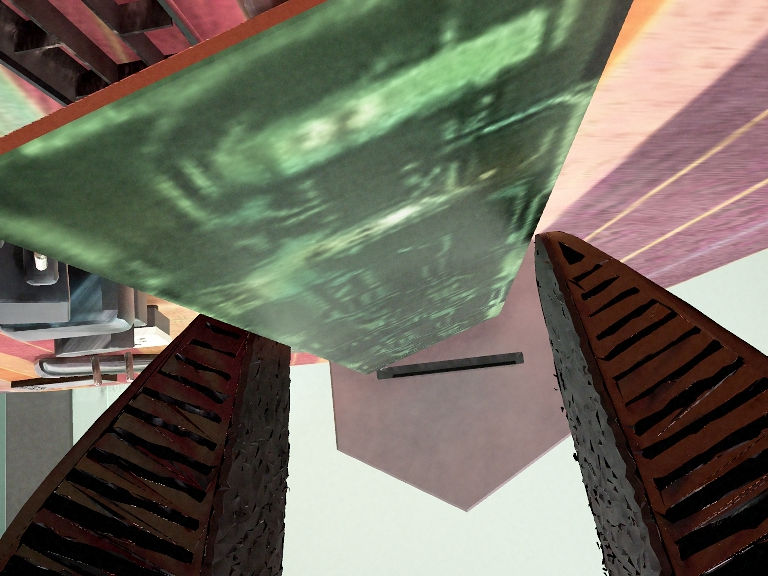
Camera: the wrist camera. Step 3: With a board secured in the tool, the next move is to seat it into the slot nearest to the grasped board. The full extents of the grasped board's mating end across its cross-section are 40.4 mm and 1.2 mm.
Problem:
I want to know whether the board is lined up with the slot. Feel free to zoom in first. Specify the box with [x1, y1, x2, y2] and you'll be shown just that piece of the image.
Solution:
[200, 120, 580, 500]
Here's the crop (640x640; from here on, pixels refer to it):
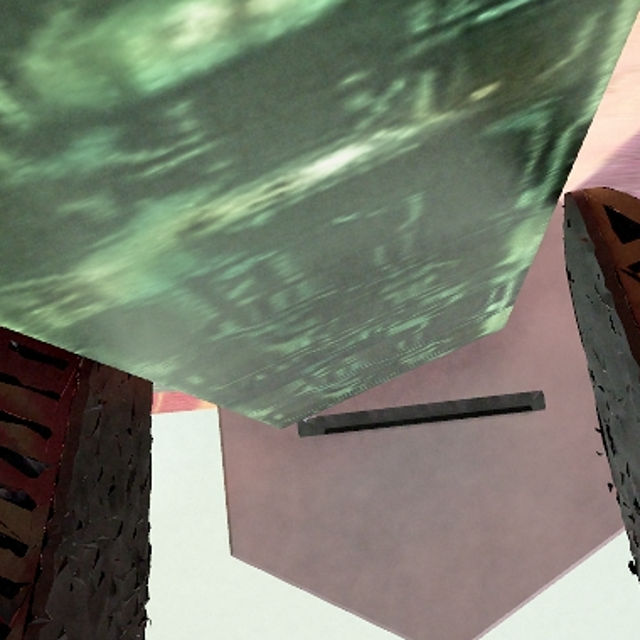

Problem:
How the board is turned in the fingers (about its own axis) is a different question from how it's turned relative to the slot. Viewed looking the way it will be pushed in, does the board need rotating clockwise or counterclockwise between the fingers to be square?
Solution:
clockwise

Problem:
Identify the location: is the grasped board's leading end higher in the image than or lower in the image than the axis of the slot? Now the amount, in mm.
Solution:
6 mm higher

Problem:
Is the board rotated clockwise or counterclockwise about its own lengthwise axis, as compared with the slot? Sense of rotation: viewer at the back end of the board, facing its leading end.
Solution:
counterclockwise

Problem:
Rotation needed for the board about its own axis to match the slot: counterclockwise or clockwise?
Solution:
clockwise

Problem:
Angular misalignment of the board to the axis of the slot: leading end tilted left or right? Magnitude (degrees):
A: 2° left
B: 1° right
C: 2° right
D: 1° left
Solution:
A

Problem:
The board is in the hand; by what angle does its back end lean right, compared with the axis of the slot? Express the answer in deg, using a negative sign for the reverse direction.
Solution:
+2

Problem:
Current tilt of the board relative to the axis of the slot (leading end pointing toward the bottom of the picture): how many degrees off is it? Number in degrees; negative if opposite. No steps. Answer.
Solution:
0

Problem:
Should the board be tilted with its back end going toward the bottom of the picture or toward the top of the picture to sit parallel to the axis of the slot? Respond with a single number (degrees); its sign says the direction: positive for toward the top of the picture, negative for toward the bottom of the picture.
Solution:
0
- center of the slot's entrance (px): x=419, y=414
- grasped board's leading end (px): x=391, y=375
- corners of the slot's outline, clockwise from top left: x=296, y=418, x=543, y=390, x=546, y=409, x=298, y=437
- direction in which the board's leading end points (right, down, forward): [0.12, 0.18, 0.98]
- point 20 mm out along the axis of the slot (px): x=413, y=405

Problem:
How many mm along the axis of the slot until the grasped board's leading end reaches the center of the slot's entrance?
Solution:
Can't tell exactly when looking along the axis: probably 0 to 17 mm. A look from the side would settle it.
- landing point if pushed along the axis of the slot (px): x=395, y=381
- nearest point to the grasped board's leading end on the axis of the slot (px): x=416, y=410
